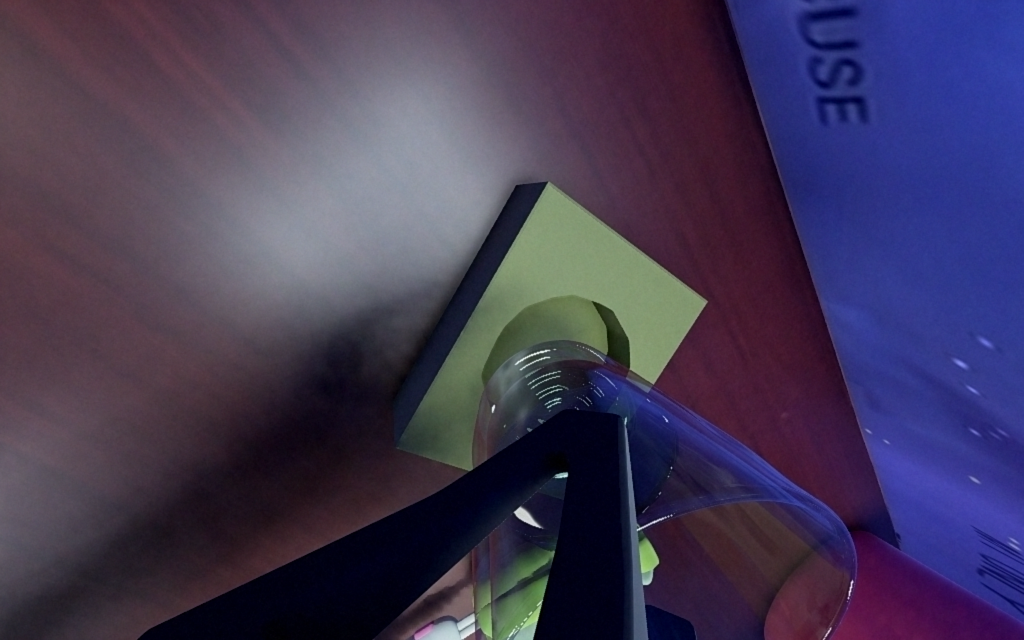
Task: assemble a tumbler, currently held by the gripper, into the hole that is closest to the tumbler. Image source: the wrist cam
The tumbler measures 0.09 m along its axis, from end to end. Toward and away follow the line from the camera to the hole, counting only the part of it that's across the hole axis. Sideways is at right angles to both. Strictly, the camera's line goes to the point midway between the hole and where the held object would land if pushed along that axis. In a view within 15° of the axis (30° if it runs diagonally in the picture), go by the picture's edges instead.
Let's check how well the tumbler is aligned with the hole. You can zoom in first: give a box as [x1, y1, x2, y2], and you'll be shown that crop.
[390, 140, 890, 640]
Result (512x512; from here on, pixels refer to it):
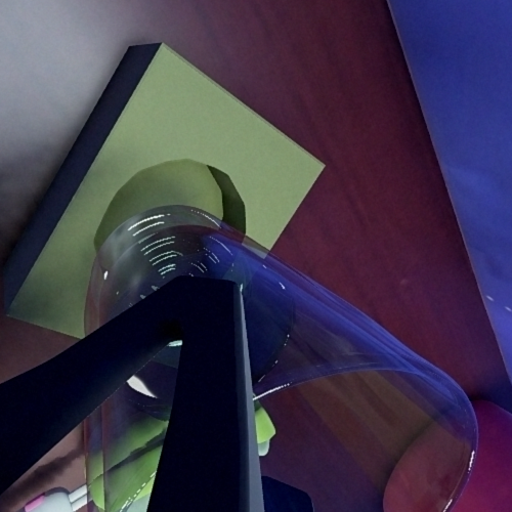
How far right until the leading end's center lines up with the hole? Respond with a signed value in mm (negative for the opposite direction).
12.9
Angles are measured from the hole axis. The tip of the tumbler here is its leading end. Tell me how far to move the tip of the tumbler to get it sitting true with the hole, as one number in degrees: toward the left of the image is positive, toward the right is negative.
6°
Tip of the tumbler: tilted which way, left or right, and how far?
6° to the right
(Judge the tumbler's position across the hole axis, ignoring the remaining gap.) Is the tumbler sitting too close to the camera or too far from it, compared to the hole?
Too far
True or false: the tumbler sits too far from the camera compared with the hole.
True
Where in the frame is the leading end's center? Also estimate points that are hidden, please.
[164, 272]
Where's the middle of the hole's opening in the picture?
[174, 237]
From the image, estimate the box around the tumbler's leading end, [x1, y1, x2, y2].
[90, 203, 233, 333]
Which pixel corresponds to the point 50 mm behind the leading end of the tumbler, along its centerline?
[215, 367]
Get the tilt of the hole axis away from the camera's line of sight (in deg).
36 deg
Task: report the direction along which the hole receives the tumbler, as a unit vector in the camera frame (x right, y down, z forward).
[-0.30, -0.29, 0.91]
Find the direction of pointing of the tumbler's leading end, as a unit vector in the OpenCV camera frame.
[-0.20, -0.34, 0.92]
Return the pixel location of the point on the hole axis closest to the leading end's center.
[181, 243]
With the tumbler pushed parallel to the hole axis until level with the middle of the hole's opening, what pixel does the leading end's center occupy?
[158, 264]
